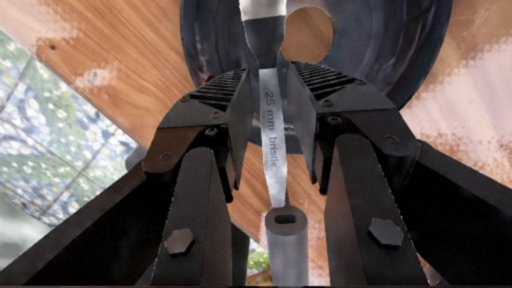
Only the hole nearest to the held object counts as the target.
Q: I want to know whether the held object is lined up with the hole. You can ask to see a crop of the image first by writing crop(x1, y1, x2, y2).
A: crop(230, 130, 330, 230)
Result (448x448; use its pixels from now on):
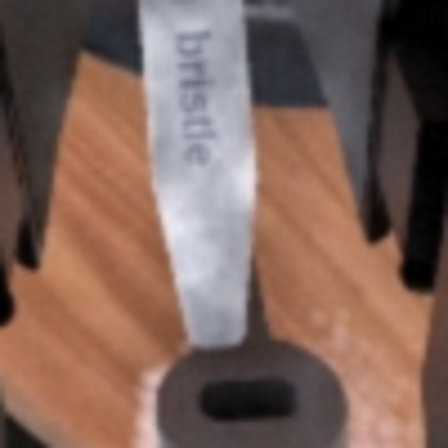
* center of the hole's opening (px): (248, 399)
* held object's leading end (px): (216, 333)
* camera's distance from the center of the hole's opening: 15.8 cm
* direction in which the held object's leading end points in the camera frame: [0.11, 0.90, 0.43]
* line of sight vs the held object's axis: 48 degrees
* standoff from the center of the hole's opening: 7 mm
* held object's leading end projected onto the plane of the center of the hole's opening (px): (219, 369)
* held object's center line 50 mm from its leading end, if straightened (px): (189, 51)

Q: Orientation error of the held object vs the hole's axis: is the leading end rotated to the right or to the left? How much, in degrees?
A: left, 1 degree

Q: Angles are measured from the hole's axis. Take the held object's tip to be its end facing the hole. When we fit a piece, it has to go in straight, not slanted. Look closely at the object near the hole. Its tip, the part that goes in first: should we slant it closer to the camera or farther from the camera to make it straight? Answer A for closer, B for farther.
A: A

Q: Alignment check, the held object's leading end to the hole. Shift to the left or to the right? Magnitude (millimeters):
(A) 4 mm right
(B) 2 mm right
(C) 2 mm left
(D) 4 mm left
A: A

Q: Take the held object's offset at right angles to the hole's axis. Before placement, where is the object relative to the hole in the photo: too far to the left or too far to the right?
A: It's too far to the left.

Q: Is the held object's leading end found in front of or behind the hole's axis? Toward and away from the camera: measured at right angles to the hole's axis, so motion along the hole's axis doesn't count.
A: behind
